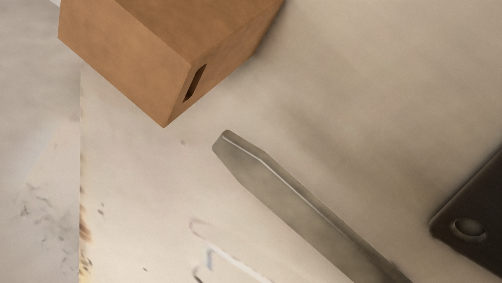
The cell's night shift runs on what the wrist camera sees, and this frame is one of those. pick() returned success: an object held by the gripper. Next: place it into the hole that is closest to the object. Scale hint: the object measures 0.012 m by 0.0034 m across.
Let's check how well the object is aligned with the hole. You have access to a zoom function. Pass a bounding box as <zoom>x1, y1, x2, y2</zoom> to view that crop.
<zoom>150, 20, 380, 250</zoom>
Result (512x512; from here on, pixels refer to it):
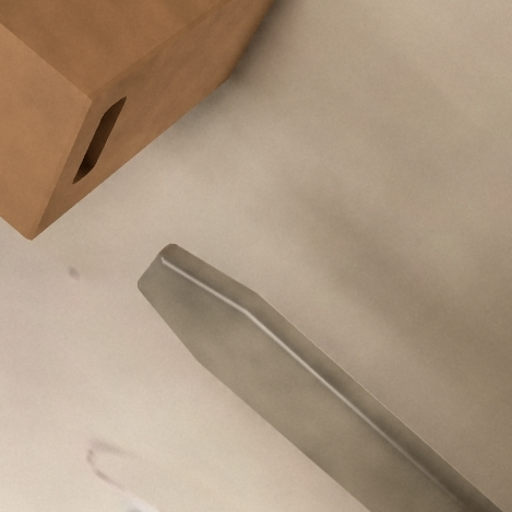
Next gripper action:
Swing the object's back end 4 degrees towards the camera, pivoting on its leading end. Roll it 4 degrees counterclockwise, as seen from its back end. Shift the object 6 mm up in the image and 3 mm towards the camera. Then guide it straight in.
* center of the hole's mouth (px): (98, 141)
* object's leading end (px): (151, 262)
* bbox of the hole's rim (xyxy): [73, 96, 126, 184]
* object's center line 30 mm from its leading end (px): (362, 446)
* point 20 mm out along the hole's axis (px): (243, 264)
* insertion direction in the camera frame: [-0.76, -0.64, 0.06]
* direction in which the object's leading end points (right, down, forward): [-0.75, -0.66, 0.00]
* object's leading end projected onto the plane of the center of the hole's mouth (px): (66, 189)
